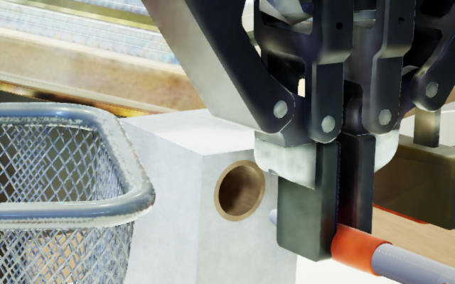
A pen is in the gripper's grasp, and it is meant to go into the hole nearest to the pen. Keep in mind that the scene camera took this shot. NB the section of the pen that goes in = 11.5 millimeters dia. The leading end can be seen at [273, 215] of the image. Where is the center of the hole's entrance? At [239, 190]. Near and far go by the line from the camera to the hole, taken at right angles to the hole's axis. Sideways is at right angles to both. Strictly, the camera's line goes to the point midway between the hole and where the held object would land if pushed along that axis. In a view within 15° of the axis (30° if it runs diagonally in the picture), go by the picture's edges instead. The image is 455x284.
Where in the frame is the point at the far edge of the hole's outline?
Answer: [258, 199]
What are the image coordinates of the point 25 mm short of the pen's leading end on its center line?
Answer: [321, 234]
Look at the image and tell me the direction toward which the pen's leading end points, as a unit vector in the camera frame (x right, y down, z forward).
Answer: [-0.58, -0.20, 0.79]
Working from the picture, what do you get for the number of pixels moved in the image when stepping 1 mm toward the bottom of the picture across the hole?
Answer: 3.1
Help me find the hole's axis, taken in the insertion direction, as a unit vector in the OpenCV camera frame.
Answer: [-0.58, -0.24, 0.78]
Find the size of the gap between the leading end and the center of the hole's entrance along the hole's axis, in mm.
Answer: 5.0
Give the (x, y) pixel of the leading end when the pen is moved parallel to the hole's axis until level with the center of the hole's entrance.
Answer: [264, 211]
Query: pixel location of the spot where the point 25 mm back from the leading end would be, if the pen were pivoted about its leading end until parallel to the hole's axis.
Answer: [321, 237]
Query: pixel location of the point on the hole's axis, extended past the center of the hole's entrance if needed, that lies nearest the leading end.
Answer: [249, 194]
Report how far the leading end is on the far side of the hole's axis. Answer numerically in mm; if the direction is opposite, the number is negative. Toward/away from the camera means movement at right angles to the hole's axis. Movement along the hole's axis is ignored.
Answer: 13.1
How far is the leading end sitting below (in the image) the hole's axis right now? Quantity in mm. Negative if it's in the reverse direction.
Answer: 2.8
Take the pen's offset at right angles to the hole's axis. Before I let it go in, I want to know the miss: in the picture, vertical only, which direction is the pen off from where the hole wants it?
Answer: Down
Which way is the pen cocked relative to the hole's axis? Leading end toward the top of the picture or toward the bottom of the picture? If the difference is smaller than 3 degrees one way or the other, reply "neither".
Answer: neither
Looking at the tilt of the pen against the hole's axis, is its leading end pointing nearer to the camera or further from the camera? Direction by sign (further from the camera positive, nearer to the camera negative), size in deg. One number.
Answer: 1.0
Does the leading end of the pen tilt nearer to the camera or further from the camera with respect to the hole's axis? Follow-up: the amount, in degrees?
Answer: 1.0 degrees further
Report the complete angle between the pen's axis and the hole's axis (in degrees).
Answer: 2.4
